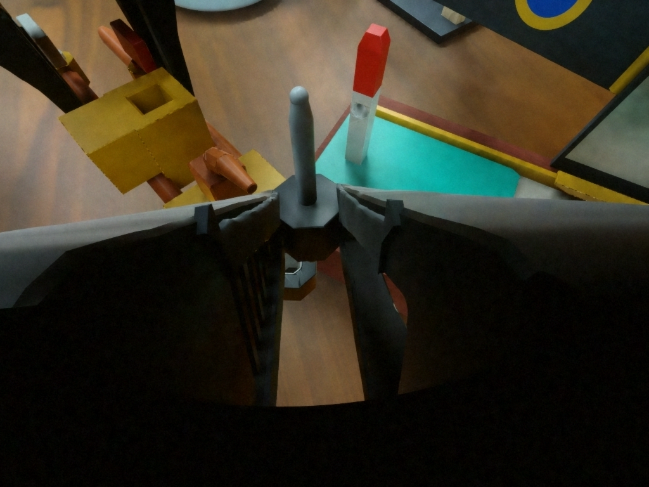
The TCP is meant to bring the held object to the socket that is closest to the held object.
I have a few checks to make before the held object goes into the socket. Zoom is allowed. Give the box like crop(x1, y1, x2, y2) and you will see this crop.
crop(240, 200, 370, 330)
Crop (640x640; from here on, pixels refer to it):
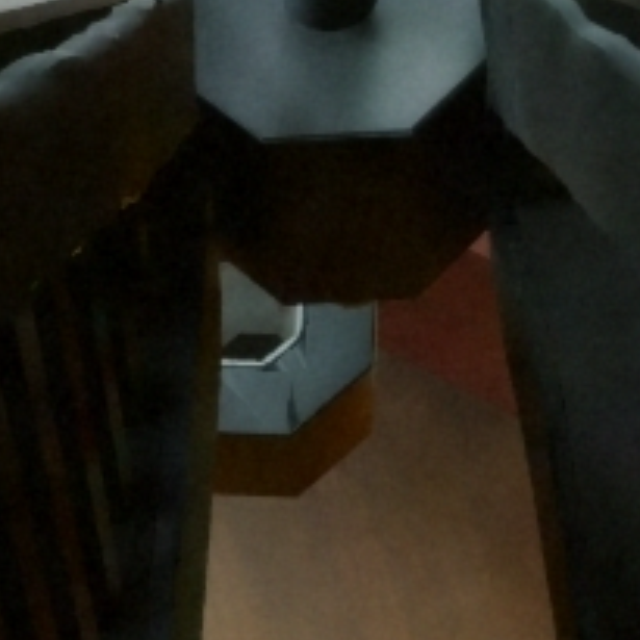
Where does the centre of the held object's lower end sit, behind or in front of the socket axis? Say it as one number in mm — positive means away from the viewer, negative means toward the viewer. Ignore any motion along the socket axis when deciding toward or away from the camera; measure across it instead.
-3.1
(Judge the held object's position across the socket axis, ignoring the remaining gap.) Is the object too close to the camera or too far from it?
Too close
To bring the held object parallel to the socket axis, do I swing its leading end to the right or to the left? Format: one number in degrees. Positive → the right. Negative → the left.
-1
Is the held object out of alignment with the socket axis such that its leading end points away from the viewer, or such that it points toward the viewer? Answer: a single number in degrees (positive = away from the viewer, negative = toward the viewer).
-7
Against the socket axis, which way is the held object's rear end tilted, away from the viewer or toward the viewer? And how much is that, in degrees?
Away, 7 deg
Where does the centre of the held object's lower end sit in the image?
(353, 280)
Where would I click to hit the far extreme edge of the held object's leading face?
(348, 245)
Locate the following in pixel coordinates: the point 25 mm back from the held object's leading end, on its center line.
(335, 53)
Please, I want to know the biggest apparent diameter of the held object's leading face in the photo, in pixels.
83 px
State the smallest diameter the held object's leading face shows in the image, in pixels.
71 px
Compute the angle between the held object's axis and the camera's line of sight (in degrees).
31 deg
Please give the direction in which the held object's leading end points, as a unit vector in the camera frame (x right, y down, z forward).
[0.01, 0.54, 0.84]
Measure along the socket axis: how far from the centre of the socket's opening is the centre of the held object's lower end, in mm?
10.2 mm
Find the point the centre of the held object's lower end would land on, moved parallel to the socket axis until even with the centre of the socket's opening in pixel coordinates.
(355, 334)
